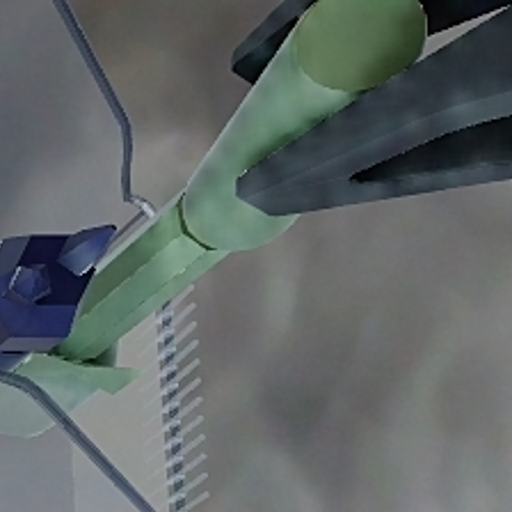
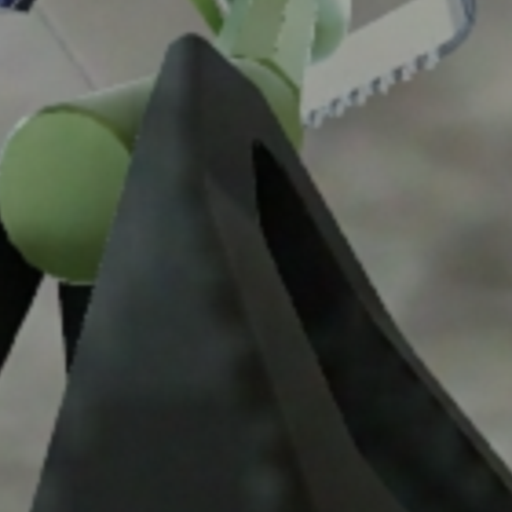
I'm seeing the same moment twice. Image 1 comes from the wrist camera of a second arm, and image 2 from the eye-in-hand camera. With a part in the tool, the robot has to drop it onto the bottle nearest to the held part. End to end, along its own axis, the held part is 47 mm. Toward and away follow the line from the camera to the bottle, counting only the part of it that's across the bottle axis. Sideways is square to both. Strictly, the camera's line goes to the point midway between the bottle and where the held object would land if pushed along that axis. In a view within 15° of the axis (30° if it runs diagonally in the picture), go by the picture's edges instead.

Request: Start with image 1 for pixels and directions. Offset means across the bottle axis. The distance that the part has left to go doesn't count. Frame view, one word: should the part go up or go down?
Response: up
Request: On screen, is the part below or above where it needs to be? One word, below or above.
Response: below
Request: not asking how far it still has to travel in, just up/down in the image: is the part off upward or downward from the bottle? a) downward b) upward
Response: a
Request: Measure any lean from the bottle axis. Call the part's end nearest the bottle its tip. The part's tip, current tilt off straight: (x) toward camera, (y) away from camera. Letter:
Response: y
